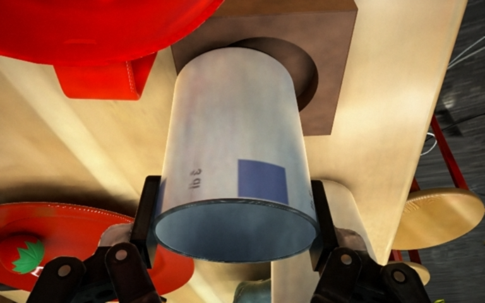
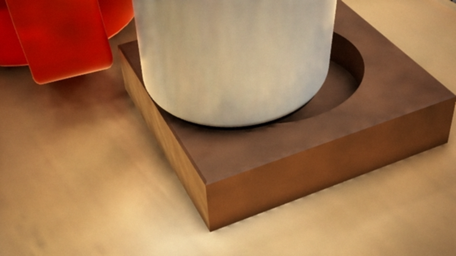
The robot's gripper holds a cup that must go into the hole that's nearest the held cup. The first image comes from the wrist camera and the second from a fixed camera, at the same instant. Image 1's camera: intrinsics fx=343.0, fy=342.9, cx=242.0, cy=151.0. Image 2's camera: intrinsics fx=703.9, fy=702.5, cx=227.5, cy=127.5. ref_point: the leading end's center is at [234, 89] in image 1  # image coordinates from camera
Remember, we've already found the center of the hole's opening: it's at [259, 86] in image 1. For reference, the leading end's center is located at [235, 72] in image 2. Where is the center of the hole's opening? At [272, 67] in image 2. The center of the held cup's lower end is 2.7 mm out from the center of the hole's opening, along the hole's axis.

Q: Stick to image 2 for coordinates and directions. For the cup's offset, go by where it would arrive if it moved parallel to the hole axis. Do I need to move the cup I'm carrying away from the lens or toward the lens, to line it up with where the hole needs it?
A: I need to move it away from the lens.
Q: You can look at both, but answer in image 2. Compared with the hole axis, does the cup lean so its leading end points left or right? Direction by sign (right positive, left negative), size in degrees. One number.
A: -1.2
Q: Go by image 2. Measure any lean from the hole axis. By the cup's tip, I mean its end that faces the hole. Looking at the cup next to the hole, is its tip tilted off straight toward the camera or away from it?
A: Its tip is tilted off away from the camera.
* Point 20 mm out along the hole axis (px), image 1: [261, 108]
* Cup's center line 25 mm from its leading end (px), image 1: [234, 120]
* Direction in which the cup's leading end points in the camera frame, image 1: [-0.01, -0.80, 0.60]
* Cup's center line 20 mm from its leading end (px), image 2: [234, 28]
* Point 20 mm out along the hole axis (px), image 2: [272, 23]
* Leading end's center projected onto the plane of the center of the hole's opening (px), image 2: [236, 77]
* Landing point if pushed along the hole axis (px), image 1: [234, 86]
